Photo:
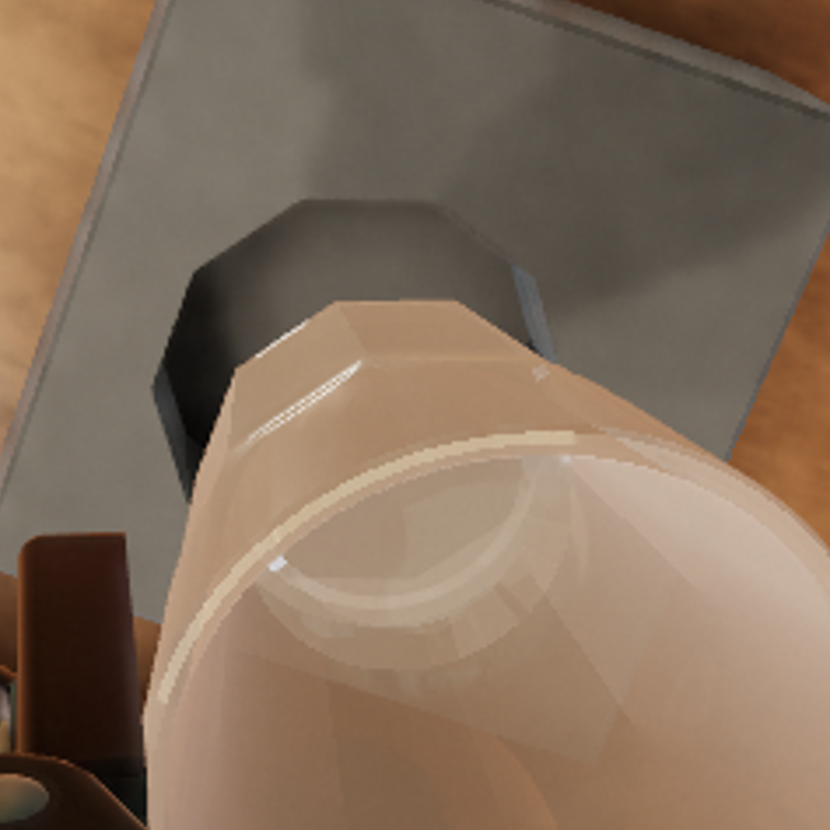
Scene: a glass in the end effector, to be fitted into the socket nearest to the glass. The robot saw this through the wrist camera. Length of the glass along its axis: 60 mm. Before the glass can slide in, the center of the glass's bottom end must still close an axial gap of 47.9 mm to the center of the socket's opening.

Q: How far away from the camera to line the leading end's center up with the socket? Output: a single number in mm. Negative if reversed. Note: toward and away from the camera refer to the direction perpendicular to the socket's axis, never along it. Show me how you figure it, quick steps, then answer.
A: Leading end at (384, 468), socket at (358, 393)
Gap along the axis ≈ 47.9 mm
Pushed straight in, it lands at (346, 340)
Its miss has a component of 54.8 px nearer to the camera
Scale that way ≈ 8.29 px/mm
Offset = 54.8 / 8.29 = 6.6 mm
Answer: 6.6

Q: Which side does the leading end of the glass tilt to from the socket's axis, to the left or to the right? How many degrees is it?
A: 3° left

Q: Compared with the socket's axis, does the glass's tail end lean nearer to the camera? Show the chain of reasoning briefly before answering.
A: If it were straight, the glass would be seen about 19° from end-on
It's seen about 24° from end-on
Its tail end leans 24 - 19 = 5° further from the camera, so its leading end points nearer to the camera
Answer: No

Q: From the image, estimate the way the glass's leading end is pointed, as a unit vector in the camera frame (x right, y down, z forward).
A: [-0.05, -0.34, 0.94]

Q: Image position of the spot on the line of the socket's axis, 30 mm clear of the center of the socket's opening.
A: (381, 474)
